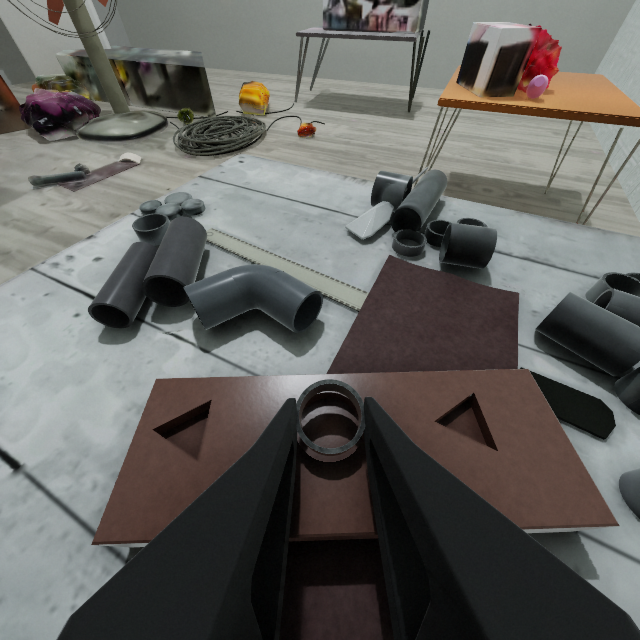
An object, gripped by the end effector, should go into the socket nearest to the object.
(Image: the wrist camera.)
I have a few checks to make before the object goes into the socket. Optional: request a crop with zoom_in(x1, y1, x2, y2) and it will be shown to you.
zoom_in(240, 370, 380, 510)
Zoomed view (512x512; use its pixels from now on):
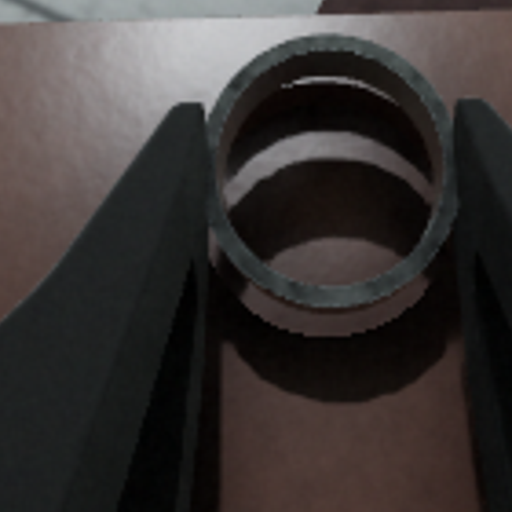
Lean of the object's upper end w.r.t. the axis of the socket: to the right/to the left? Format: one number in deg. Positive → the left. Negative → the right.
0
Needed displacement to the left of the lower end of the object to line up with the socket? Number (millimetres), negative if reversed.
0
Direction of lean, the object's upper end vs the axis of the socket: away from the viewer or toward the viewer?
toward
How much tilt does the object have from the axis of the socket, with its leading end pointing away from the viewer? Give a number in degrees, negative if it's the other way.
11
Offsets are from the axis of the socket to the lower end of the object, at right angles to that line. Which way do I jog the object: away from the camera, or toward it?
toward
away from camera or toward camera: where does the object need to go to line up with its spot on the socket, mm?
toward camera, 1 mm
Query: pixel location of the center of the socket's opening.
(325, 198)
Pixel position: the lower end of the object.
(328, 180)
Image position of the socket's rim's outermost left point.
(199, 188)
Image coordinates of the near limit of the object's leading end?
(320, 314)
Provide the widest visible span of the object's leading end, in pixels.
254 px
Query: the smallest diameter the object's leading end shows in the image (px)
241 px
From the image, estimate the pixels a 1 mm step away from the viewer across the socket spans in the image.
8.7
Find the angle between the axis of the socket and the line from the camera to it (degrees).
20°
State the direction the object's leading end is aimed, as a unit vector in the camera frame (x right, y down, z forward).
[0.02, 0.49, 0.87]
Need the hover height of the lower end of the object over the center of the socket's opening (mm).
3 mm
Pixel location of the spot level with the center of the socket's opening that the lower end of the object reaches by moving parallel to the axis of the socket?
(328, 190)
